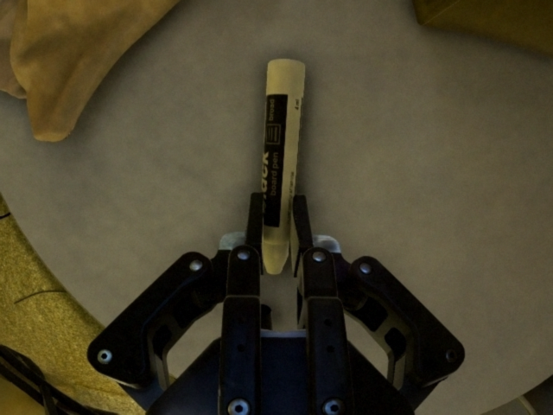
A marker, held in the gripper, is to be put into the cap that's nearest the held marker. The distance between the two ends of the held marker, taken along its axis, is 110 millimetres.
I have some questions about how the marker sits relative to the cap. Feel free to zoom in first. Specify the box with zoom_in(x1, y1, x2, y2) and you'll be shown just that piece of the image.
zoom_in(170, 150, 360, 340)
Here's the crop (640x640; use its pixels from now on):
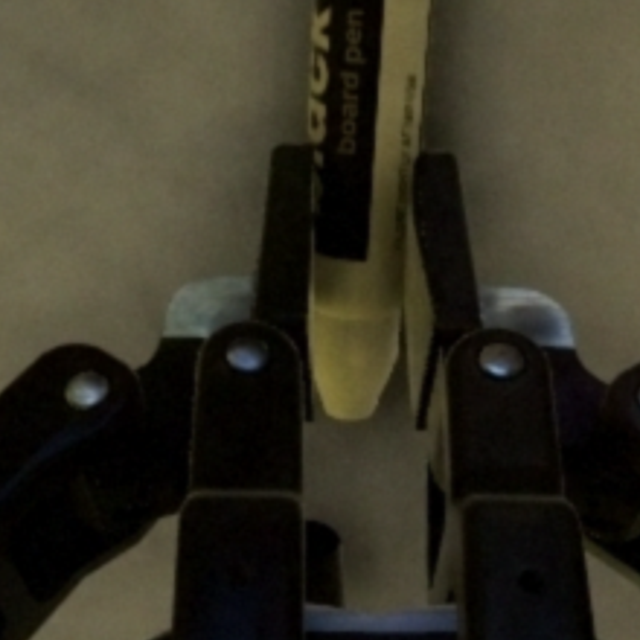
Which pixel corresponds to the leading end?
x=348, y=409
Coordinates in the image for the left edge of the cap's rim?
x=257, y=541
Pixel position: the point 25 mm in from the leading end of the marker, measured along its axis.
x=357, y=265
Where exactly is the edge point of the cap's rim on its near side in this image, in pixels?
x=297, y=565
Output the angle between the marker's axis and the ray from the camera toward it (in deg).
63.0 deg
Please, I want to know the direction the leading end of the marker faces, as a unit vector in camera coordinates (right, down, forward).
[-0.06, 0.97, 0.24]
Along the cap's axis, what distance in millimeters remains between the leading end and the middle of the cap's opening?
25 mm
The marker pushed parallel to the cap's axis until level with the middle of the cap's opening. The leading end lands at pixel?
x=345, y=537
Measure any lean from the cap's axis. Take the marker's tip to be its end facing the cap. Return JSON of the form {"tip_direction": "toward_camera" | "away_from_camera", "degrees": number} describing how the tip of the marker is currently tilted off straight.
{"tip_direction": "away_from_camera", "degrees": 1.6}
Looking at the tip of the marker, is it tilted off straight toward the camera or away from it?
Away
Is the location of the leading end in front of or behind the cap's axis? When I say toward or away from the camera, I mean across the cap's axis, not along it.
behind
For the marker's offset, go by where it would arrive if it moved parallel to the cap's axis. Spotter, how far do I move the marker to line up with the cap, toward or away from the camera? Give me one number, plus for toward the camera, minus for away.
+2 mm
